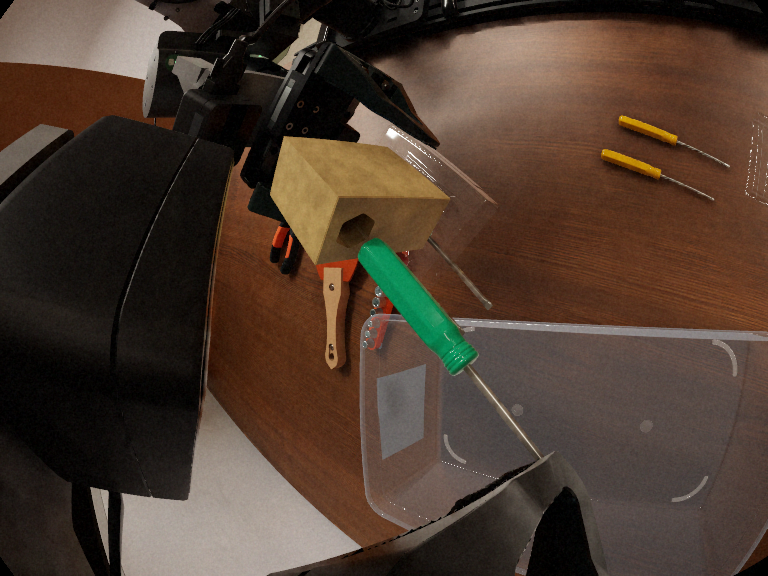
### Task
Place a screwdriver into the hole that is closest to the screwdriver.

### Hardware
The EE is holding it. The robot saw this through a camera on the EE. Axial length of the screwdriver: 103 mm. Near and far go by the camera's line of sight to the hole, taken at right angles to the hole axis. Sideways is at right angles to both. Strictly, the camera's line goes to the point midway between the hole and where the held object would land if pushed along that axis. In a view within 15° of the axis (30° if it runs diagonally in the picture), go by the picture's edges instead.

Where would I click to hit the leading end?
[368, 247]
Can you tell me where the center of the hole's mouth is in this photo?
[355, 231]
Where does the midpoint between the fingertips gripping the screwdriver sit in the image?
[561, 471]
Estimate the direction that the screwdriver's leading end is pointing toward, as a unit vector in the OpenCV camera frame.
[-0.56, -0.71, 0.44]
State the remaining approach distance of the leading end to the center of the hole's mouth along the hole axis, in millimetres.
7.6 mm
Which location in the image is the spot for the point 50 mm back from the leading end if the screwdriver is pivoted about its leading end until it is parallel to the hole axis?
[461, 359]
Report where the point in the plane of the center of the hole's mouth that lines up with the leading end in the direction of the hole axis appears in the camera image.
[357, 233]
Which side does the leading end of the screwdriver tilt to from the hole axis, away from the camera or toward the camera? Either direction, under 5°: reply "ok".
ok
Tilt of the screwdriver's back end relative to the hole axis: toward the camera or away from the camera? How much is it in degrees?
away, 0.9°
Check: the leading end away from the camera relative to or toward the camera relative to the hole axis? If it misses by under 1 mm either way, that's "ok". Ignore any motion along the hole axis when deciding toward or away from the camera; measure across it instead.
away
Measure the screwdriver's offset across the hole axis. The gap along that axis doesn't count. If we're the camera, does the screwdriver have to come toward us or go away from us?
toward us
